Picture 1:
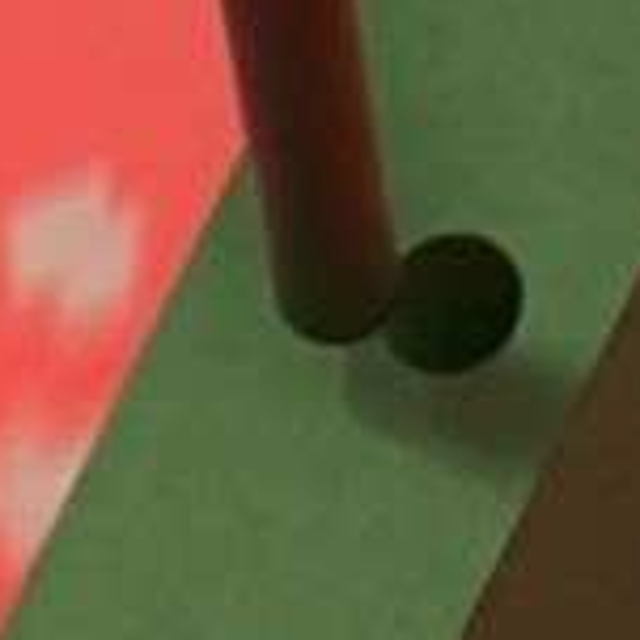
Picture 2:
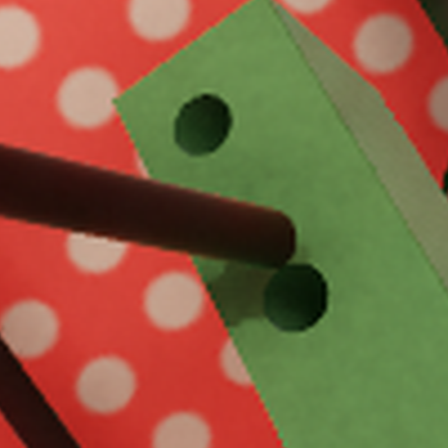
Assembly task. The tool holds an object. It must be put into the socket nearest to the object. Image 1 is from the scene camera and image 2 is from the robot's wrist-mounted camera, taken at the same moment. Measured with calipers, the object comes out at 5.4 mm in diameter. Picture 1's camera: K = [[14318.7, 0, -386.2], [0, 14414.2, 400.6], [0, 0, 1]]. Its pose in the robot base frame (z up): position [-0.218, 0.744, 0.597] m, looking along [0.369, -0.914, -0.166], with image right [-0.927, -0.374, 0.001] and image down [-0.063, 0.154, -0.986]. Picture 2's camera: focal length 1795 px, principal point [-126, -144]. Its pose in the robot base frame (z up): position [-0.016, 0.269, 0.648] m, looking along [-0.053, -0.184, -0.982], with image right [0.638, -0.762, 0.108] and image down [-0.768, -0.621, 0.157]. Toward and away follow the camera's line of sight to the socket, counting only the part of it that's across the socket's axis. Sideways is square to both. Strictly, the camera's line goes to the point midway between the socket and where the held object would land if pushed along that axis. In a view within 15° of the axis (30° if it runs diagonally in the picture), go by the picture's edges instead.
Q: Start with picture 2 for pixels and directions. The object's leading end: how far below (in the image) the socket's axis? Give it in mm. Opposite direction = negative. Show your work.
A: Leading end at [271, 239], socket at [295, 297]
Gap along the axis ≈ 5.9 mm
Pushed straight in, it lands at [301, 260]
Its miss has a component of 34.5 px up in the image
Scale that way ≈ 11.23 px/mm
Offset = 34.5 / 11.23 = 3.1 mm
=> -3.1
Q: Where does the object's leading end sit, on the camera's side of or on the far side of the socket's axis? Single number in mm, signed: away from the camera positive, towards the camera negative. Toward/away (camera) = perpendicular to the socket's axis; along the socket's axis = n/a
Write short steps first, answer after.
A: Picture 2: leading end at [271, 239], socket at [295, 297]
Picture 1: leading end at [338, 289], socket at [450, 303]
Let g be the gap along the axis, d the offset away from picture 2's camera, and s the offset downward in picture 2
s ≈ -3.1 mm
In picture 2 it looks 4.2 mm out along the axis: 0.5 g + 0.86 d + 0.02 s = 4.2
In picture 1 it looks 3.1 mm out along the axis: 0.46 g - 0.74 d - 0.49 s = 3.1
Solving: g = 5.9 mm, d = 1.5 mm
=> 1.5
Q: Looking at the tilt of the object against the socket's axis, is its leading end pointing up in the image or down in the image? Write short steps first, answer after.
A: Leading end at [271, 239]
30 mm back along its center line: [61, 193]
If it were straight, that would be at [93, 117]
The difference has a component of 81.1 px down in the image
At about 13.15 px/mm, that's 81.1 / 13.15 = 6.2 mm
Its rear end leans asin(6.2 / 30) = 12° that way, so its leading end points up in the image
=> up
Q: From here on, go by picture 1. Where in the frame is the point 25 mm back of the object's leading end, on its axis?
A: [292, 24]
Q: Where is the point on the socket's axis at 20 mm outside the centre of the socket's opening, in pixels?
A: [315, 114]
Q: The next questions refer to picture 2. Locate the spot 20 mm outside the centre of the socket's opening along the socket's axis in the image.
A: [186, 226]
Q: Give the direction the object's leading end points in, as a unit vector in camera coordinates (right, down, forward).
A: [0.68, 0.26, 0.68]
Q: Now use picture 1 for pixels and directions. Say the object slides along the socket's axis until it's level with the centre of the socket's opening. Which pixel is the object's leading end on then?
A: [377, 343]
